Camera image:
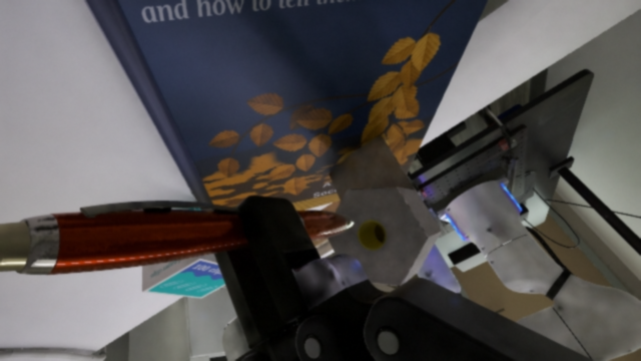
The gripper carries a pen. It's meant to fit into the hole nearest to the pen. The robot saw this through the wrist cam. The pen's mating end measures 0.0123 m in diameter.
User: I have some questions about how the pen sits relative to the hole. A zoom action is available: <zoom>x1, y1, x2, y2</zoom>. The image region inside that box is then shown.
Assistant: <zoom>300, 170, 410, 280</zoom>
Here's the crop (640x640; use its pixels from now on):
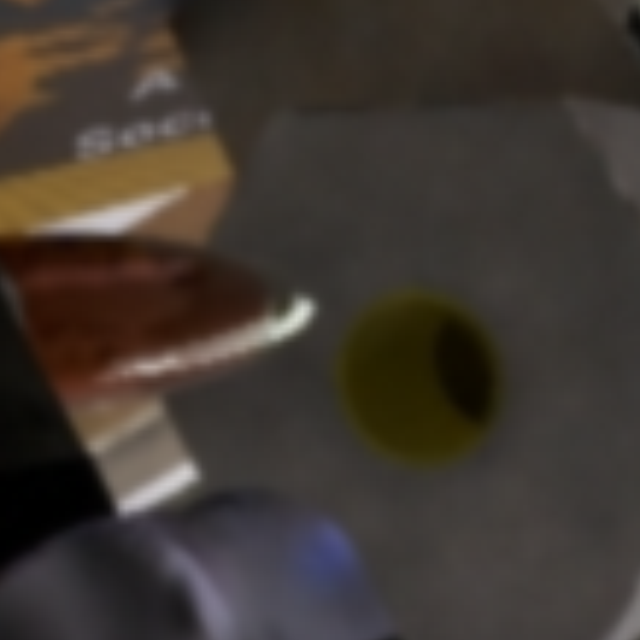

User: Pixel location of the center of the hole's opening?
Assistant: (418, 378)

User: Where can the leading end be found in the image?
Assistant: (296, 305)

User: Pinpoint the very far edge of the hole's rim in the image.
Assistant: (346, 389)

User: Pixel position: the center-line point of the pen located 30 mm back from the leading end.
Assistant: (130, 316)

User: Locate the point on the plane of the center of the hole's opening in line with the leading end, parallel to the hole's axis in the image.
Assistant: (358, 298)

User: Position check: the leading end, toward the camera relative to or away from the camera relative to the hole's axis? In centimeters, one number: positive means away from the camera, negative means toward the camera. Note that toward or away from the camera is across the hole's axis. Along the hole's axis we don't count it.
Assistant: 0.46

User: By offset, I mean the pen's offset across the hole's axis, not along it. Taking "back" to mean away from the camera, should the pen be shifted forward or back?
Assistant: forward

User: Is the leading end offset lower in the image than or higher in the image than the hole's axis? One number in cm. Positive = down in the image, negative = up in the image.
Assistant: -0.86

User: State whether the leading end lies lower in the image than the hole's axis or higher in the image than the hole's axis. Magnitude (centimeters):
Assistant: Higher, 0.86 cm

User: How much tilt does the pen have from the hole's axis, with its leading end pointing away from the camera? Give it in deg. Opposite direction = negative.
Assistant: 0
